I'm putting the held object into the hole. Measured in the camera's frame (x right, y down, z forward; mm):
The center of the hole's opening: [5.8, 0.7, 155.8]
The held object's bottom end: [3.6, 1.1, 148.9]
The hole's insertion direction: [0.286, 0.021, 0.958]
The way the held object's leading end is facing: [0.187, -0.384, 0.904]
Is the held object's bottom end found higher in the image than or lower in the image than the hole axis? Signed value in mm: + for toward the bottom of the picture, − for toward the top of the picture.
1

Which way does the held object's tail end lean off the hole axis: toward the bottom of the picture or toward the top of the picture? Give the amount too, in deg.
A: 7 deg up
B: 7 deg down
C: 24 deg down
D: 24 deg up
C

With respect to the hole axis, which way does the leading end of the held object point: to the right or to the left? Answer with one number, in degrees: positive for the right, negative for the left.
-4

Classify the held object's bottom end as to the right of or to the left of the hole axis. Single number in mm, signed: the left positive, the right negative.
0
